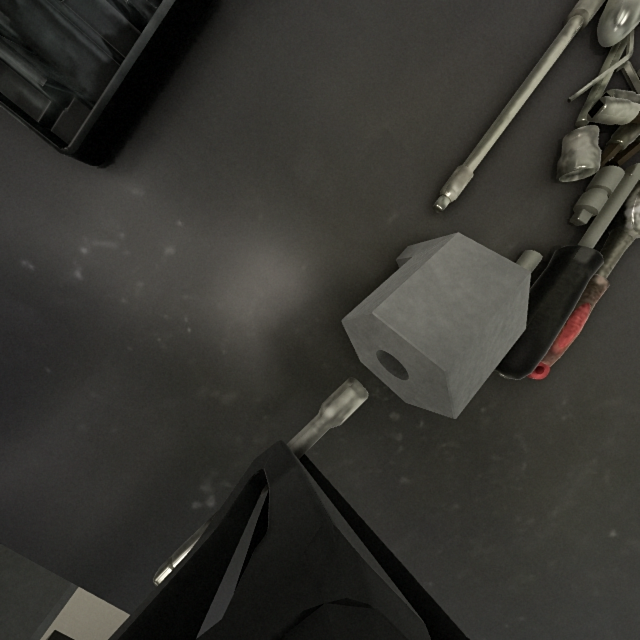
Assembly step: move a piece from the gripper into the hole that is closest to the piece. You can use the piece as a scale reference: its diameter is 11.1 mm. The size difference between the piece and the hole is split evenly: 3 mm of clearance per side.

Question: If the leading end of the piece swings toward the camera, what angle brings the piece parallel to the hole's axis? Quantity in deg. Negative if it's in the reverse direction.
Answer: -4

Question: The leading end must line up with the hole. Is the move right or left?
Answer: right

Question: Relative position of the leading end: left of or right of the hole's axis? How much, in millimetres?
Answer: left, 3.4 mm

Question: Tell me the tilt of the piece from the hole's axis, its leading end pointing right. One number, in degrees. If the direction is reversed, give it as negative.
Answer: 1

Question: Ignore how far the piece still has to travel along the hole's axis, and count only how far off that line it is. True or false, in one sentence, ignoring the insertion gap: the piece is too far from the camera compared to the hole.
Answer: True, it is too far from the camera.

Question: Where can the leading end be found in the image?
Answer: x=360, y=385

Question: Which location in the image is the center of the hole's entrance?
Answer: x=391, y=365

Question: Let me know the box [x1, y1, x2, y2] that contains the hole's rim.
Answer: [375, 349, 408, 380]

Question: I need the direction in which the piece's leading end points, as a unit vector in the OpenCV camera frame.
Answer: [0.74, -0.63, 0.22]

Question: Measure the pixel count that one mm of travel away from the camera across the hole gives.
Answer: 0.9

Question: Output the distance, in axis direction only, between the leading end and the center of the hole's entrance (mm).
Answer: 15.0 mm

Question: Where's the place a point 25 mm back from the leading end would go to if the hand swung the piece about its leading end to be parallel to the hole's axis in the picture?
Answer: x=317, y=429

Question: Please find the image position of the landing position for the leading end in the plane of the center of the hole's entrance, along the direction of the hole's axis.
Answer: x=383, y=361

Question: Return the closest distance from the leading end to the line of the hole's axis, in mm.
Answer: 5.2 mm

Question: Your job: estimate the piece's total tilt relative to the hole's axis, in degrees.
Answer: 4°
